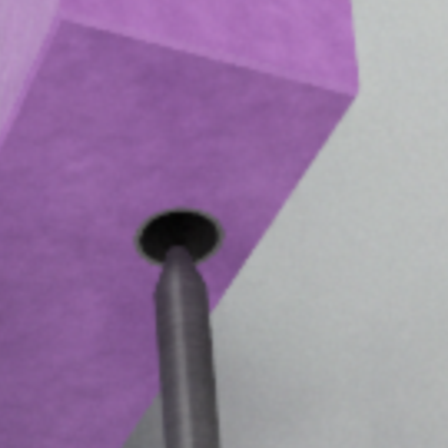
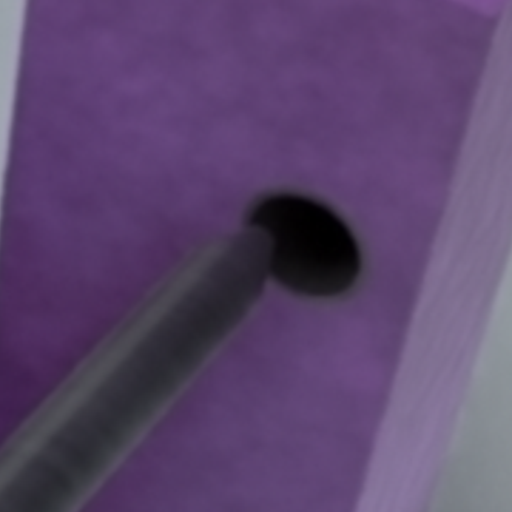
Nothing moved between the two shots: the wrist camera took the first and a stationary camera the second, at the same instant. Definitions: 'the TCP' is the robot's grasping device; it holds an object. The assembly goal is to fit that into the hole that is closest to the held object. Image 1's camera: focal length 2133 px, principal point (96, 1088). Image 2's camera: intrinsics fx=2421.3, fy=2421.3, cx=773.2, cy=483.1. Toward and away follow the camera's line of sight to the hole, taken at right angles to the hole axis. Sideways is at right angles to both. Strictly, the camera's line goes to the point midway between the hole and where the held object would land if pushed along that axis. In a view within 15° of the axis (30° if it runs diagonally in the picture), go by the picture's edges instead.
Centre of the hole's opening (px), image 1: (179, 238)
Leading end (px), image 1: (177, 250)
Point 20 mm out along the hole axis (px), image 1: (191, 420)
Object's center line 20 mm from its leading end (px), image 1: (191, 428)
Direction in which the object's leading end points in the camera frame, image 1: [-0.05, -0.94, 0.35]
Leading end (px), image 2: (262, 236)
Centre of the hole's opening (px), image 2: (304, 246)
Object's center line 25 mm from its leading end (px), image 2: (46, 471)
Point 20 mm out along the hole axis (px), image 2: (150, 440)
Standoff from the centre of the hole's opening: 4 mm
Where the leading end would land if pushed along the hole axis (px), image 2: (289, 204)
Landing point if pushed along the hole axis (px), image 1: (175, 217)

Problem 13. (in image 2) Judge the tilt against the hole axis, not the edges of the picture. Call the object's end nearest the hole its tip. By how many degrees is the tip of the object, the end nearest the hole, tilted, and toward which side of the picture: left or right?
2° to the right

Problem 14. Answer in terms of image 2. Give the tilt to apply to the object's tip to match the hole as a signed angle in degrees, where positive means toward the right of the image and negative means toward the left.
-2°

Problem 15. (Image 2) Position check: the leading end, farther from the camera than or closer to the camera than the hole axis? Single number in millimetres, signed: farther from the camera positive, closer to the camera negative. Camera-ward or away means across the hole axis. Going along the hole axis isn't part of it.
-2

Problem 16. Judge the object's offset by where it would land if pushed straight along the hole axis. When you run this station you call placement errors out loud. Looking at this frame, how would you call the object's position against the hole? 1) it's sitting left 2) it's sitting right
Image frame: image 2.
1

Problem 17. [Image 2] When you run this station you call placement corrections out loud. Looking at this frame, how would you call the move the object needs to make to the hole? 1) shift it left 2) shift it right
2

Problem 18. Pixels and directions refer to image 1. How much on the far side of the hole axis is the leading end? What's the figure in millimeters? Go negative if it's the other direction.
-3

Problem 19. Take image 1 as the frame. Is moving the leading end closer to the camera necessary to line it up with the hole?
No

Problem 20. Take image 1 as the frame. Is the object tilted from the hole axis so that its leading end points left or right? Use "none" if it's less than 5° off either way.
none
